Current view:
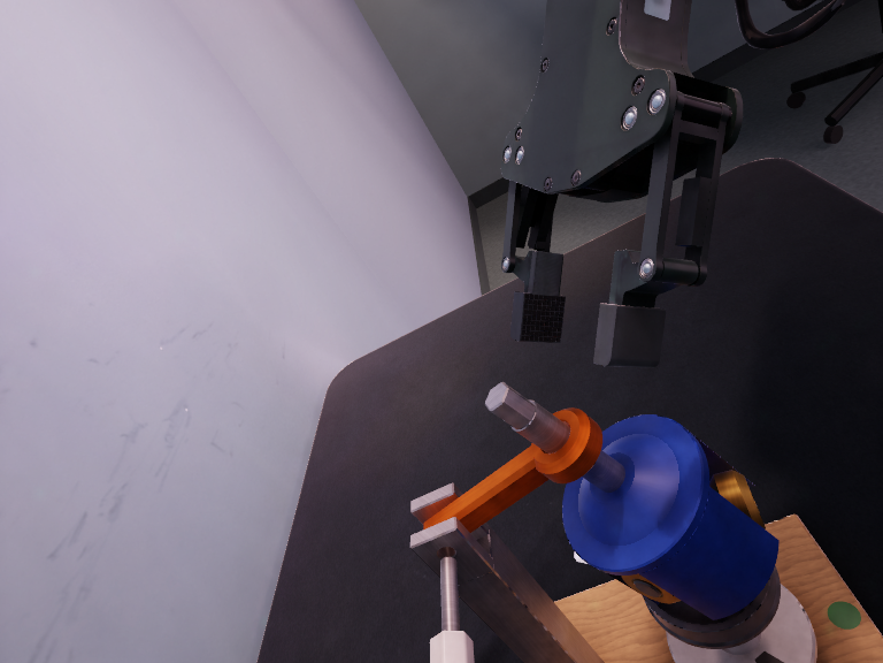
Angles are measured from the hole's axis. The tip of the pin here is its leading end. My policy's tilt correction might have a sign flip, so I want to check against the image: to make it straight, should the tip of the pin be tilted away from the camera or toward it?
The tip should be tilted away from the camera.
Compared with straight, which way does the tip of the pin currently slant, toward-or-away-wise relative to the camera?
Toward the camera
